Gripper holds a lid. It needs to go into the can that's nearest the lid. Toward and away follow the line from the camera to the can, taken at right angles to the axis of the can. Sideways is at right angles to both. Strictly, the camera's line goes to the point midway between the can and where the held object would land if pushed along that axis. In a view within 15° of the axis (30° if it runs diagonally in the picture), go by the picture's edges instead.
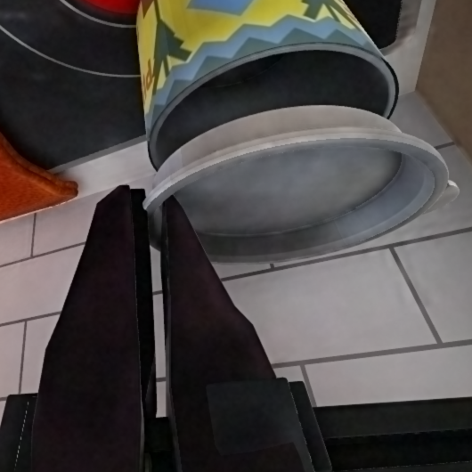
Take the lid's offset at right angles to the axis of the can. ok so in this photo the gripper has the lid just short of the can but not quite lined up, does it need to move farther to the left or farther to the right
farther to the right
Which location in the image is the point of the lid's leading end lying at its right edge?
(404, 153)
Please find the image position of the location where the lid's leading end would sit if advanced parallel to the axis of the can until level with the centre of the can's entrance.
(256, 142)
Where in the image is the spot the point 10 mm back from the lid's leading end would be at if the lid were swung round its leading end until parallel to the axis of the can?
(282, 223)
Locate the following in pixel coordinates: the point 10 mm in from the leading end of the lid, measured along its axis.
(280, 223)
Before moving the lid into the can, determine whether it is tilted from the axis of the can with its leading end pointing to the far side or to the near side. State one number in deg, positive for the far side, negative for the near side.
2
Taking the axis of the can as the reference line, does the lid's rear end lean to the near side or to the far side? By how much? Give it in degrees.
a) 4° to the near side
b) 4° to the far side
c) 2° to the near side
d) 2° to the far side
c
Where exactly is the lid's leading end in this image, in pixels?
(270, 184)
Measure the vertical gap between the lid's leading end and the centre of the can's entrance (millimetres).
12.7
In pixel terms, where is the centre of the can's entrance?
(266, 139)
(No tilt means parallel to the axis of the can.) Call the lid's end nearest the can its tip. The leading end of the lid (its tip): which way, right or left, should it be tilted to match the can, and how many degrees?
Left, 2°
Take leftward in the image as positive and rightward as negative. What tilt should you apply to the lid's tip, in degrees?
2°
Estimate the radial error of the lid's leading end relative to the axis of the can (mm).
2.6
